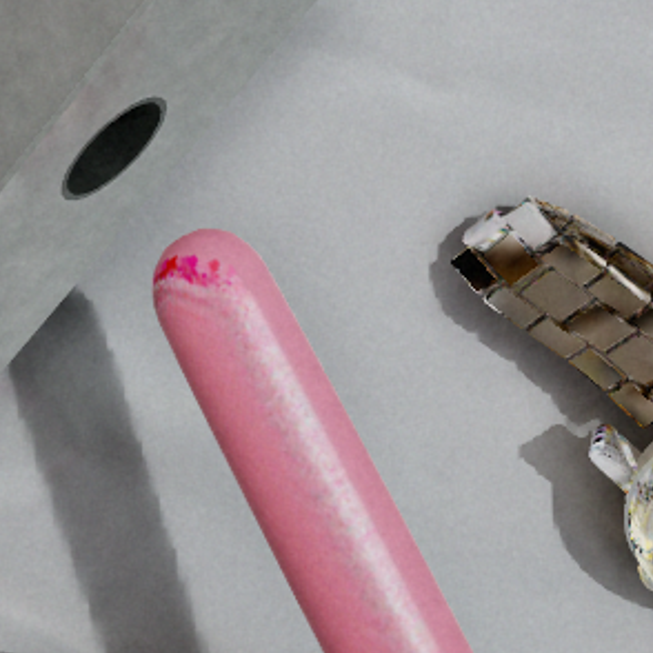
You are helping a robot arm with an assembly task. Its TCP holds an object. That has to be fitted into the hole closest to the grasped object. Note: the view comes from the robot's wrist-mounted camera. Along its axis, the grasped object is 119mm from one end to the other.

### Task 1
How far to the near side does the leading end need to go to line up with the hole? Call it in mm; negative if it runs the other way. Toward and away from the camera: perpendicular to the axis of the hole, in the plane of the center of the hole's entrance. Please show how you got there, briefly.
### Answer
Leading end at [182, 236], hole at [114, 149]
Gap along the axis ≈ 13.1 mm
Pushed straight in, it lands at [104, 150]
Its miss has a component of 5.8 px to the near side
Scale that way ≈ 3.37 px/mm
Offset = 5.8 / 3.37 = 1.7 mm
=> -1.7
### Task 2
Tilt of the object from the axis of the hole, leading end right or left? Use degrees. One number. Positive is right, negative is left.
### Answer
14
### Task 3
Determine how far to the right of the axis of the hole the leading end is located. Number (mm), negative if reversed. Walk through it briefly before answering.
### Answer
Leading end at [182, 236], hole at [114, 149]
Gap along the axis ≈ 13.1 mm
Pushed straight in, it lands at [104, 150]
Its miss has a component of 8.4 px left
Scale that way ≈ 9.12 px/mm
Offset = 8.4 / 9.12 = 0.9 mm
=> -0.9
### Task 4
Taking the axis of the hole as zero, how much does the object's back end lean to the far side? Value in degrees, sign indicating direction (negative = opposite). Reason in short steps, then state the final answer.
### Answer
If it were straight, the object would be seen about 74° from end-on
It's seen about 80° from end-on
Its back end leans 80 - 74 = 6° to the far side, so its leading end points to the near side
=> 6
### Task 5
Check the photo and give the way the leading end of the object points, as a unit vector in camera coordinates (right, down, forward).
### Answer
[-0.47, -0.85, 0.24]
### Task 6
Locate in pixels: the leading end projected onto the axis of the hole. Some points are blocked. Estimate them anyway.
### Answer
[191, 233]
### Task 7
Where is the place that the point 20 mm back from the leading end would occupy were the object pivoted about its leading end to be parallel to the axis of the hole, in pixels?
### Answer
[311, 378]
